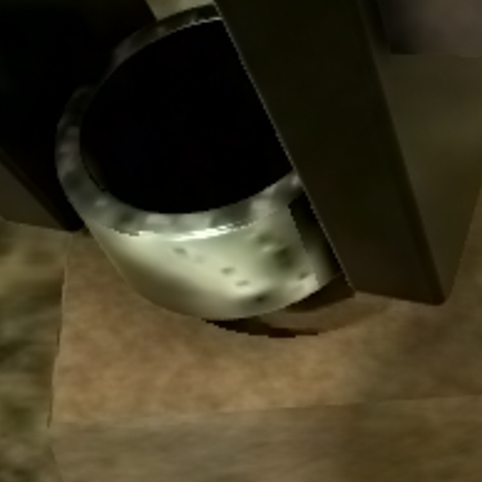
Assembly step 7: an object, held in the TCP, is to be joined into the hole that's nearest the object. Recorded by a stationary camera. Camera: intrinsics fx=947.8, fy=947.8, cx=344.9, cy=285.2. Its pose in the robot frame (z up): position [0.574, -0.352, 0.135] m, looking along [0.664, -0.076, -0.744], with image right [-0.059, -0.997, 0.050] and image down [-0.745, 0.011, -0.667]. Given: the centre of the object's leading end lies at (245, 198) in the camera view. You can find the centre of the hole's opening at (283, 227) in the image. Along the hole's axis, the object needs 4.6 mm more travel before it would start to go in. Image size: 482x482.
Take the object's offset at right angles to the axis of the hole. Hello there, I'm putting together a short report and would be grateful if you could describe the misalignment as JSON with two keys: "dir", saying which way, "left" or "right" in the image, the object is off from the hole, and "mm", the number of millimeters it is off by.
{"dir": "left", "mm": 3.2}

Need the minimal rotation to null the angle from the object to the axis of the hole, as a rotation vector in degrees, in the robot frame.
[14, 7, 0]

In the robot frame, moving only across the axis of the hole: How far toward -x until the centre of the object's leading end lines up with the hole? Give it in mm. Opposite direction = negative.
-1.2

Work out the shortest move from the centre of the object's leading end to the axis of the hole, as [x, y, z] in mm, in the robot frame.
[1.2, -3.1, 0.0]

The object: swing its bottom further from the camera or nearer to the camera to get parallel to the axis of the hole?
Nearer

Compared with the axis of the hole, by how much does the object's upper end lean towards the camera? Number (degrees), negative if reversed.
+7.3

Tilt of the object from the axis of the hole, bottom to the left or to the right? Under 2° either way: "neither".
Right

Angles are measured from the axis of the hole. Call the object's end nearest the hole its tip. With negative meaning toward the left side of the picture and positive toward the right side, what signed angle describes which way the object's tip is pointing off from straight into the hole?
+14.0°

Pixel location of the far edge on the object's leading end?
(241, 97)

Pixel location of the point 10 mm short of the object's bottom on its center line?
(209, 115)

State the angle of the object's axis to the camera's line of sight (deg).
42.2°

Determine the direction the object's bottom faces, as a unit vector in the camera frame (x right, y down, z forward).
[0.19, 0.55, 0.82]

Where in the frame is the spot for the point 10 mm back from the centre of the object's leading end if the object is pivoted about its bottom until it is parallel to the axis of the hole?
(241, 100)

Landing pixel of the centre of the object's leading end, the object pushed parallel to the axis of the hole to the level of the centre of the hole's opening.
(247, 237)
